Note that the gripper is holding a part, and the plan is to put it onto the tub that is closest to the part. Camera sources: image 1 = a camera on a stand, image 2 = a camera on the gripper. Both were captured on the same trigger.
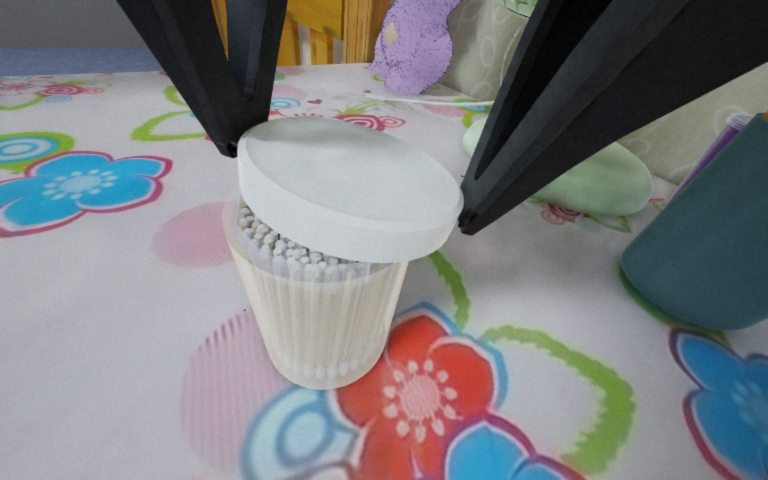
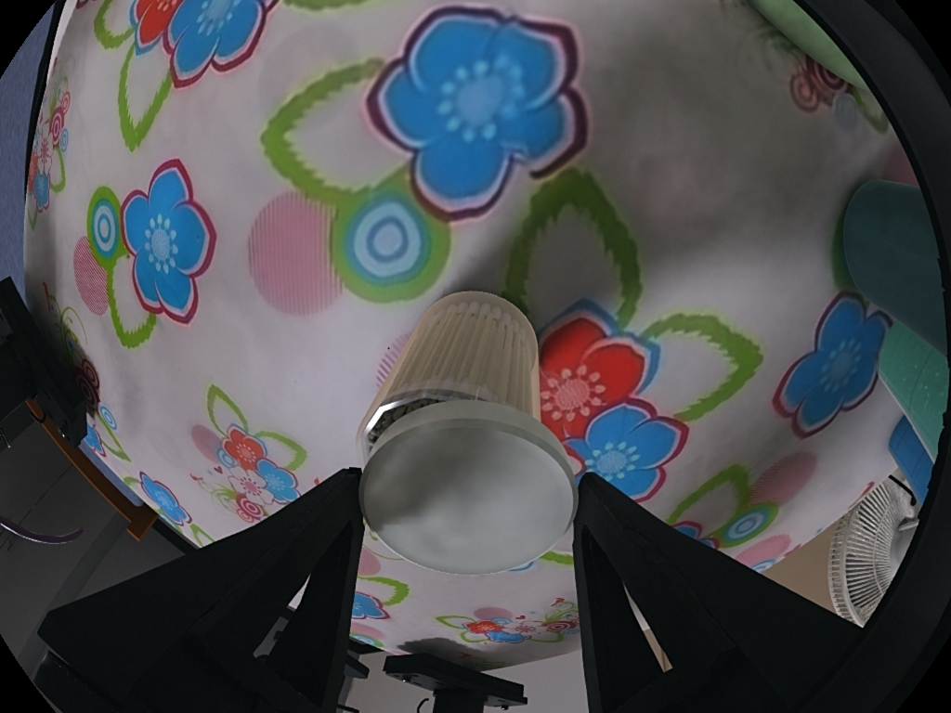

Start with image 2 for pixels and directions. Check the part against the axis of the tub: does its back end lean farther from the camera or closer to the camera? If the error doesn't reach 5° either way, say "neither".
Closer

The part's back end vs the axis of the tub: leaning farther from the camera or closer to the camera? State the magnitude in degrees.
8° closer

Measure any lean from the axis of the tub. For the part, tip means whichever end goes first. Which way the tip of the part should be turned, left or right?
It should be turned to the right.

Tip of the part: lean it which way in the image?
Right

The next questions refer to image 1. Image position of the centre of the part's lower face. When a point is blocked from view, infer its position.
(354,190)

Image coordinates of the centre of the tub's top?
(327,203)

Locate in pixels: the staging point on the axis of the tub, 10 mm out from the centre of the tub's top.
(327,173)

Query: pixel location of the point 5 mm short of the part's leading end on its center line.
(358,173)

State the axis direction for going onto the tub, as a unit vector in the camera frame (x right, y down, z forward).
[-0.14, 0.72, 0.68]

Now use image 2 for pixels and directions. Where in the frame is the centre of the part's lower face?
(469,490)

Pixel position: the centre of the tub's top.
(445,468)

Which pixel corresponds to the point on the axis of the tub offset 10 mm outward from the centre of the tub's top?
(439,495)

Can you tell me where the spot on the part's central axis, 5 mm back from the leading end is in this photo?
(469,503)

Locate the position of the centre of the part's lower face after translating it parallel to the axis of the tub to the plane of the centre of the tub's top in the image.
(472,472)

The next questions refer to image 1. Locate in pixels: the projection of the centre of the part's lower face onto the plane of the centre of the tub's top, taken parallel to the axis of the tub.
(352,210)

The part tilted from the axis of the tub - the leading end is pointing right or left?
Left

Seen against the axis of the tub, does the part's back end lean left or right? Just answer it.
Right
